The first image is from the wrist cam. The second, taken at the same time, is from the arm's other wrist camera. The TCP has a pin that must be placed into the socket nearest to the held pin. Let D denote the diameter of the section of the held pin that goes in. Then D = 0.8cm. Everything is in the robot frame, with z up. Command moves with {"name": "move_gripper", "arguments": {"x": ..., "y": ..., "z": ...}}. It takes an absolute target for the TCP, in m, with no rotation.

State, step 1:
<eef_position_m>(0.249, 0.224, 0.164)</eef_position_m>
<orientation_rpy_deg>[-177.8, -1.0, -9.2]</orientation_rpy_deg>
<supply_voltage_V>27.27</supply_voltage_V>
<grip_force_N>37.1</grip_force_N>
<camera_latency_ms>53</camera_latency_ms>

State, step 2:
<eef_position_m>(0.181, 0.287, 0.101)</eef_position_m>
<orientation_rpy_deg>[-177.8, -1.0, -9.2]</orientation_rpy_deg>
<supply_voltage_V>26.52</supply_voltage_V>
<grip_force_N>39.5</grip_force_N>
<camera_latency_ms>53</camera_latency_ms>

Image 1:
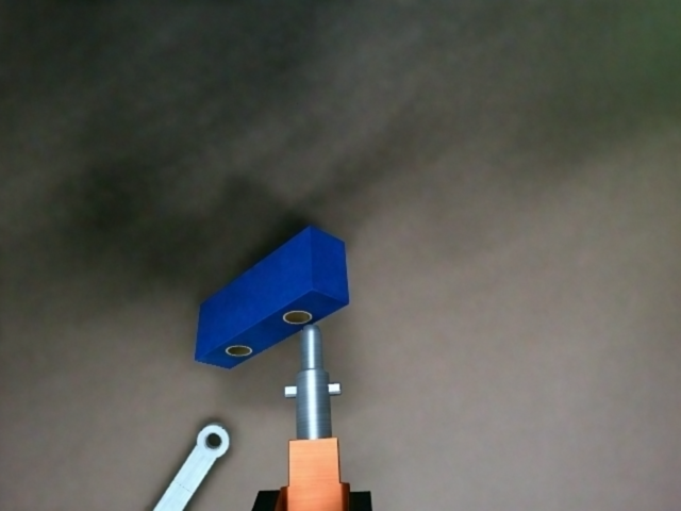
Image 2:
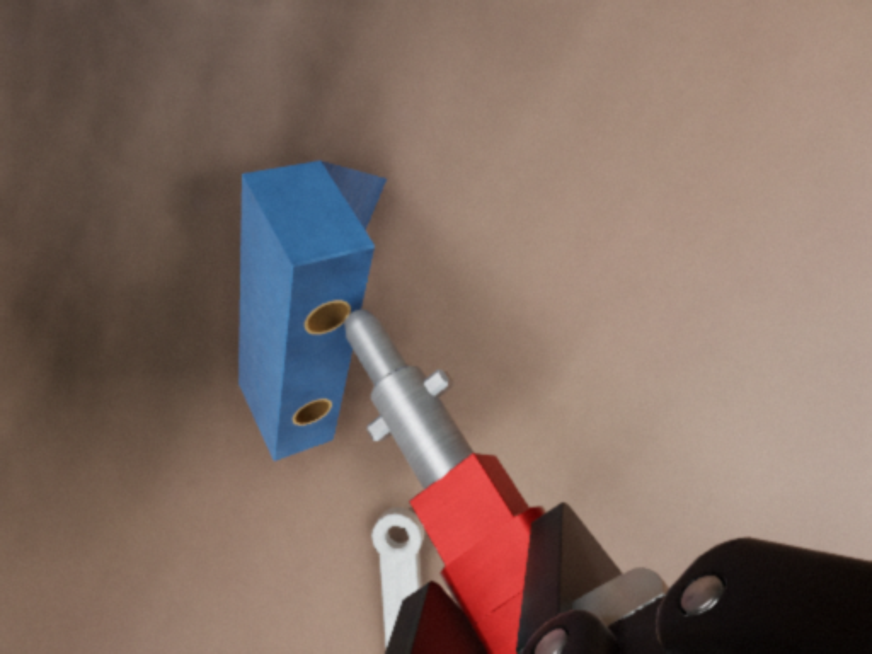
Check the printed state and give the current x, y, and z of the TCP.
(0.181, 0.287, 0.101)
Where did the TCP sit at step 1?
(0.249, 0.224, 0.164)
